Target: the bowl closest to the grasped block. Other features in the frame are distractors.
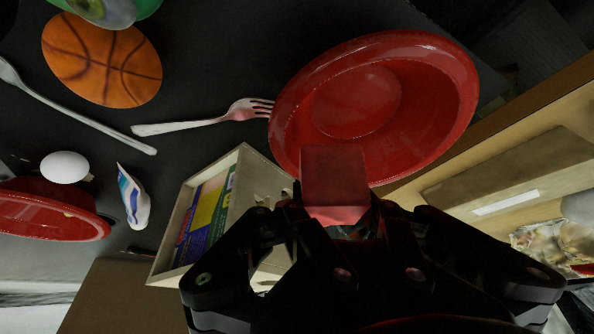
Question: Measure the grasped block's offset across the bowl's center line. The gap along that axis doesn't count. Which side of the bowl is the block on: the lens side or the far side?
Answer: the lens side
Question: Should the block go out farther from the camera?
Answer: Yes
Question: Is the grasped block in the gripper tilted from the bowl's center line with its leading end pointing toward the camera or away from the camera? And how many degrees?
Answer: Toward, 6 degrees
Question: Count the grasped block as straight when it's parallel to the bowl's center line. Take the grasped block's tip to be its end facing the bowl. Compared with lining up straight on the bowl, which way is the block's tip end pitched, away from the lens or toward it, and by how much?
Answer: Toward the lens, 6°
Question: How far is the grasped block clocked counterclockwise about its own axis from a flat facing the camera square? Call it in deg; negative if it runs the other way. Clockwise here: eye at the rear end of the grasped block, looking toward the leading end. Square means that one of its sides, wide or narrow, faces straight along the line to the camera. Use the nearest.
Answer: -11
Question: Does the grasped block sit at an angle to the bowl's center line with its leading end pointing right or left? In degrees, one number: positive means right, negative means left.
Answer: 3
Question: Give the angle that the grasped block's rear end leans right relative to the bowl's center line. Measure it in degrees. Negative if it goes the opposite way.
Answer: -3
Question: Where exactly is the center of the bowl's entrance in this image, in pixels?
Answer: (365, 142)
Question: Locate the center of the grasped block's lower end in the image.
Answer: (326, 160)
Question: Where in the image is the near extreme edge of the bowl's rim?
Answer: (355, 65)
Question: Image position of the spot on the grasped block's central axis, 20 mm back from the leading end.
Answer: (328, 182)
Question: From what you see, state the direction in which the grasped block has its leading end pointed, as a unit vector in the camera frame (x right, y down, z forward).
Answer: [-0.02, -0.86, 0.51]
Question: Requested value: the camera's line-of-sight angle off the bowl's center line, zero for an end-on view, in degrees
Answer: 49 degrees
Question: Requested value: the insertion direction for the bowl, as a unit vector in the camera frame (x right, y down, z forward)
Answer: [-0.04, -0.79, 0.61]
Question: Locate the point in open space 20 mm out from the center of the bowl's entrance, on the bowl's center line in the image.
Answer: (371, 158)
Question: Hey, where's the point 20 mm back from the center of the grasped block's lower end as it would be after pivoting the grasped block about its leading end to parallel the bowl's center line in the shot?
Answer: (329, 180)
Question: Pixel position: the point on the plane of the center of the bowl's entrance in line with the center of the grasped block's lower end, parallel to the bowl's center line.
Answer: (323, 141)
